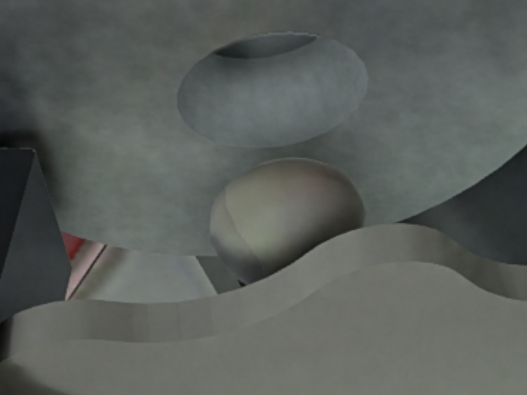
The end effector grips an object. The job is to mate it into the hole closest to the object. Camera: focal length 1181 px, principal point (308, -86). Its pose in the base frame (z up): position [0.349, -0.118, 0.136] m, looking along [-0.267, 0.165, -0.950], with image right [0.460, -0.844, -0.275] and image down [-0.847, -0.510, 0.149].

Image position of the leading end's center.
(281, 185)

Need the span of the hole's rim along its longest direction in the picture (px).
194 px

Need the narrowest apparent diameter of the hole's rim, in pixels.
114 px

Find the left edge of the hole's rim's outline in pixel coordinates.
(177, 108)

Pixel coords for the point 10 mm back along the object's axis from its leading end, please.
(299, 293)

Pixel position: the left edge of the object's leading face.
(216, 197)

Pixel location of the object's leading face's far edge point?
(286, 223)

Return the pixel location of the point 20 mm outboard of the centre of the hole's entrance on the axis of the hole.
(309, 336)

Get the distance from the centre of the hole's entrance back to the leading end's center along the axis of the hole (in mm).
2.9 mm

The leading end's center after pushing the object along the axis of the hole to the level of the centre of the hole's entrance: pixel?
(276, 155)

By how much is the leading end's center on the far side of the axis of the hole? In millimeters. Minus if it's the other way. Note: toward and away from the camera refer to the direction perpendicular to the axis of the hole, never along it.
8.8

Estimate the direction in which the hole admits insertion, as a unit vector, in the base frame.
[0.35, 0.59, -0.72]

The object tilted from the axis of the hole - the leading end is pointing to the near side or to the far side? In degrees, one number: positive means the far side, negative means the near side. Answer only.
5

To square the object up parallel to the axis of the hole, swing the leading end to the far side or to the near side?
near side

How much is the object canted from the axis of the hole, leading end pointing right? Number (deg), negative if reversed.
-1

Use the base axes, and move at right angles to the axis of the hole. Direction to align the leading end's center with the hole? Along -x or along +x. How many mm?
+x, 6.8 mm

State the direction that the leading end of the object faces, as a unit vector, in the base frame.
[0.27, 0.59, -0.76]

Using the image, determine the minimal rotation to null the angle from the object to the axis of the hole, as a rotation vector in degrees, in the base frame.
[2, -4, -2]
